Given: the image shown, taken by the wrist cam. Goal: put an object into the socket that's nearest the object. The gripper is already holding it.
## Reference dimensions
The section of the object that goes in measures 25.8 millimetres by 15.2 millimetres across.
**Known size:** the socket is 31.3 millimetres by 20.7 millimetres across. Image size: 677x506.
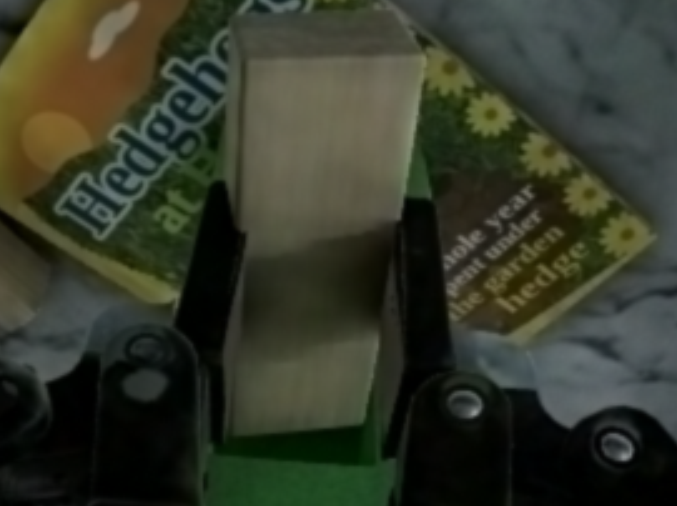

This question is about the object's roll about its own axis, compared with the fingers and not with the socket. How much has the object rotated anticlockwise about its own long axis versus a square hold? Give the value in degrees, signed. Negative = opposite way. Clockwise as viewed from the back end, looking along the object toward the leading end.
13.3
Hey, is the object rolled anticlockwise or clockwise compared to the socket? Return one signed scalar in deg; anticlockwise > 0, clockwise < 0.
11.9
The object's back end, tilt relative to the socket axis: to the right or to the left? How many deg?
left, 1.1°
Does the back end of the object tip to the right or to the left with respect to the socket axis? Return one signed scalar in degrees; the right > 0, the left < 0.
-1.1
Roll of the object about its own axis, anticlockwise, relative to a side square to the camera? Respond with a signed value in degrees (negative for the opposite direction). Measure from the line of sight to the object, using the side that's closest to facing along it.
12.4
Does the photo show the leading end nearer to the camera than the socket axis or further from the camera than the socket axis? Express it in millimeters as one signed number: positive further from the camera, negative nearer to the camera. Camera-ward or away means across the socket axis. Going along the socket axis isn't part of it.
3.1
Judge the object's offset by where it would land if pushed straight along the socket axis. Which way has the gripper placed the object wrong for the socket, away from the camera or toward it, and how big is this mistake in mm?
Away from the camera, 3.1 mm.
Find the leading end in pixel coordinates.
[290, 404]
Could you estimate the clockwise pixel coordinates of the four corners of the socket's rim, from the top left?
[212, 372], [373, 383], [376, 466], [201, 454]
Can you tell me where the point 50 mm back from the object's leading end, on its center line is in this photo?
[304, 187]
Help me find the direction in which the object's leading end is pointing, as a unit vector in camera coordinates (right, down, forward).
[-0.04, 0.87, 0.50]
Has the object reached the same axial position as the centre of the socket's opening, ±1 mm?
yes
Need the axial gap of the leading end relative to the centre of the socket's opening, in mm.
0.5 mm
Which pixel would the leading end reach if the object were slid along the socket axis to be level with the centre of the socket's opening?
[290, 406]
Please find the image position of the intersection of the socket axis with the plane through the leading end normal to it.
[291, 416]
